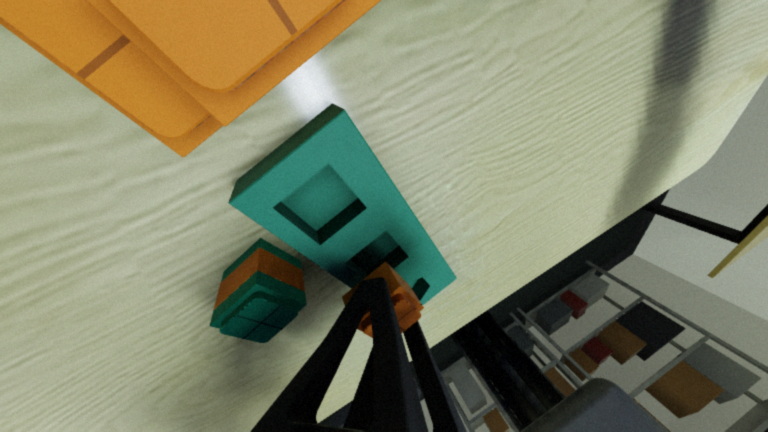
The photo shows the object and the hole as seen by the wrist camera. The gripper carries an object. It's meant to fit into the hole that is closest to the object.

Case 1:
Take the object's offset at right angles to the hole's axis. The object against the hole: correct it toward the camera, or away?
toward the camera

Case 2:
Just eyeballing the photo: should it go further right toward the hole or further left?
It should go further right.
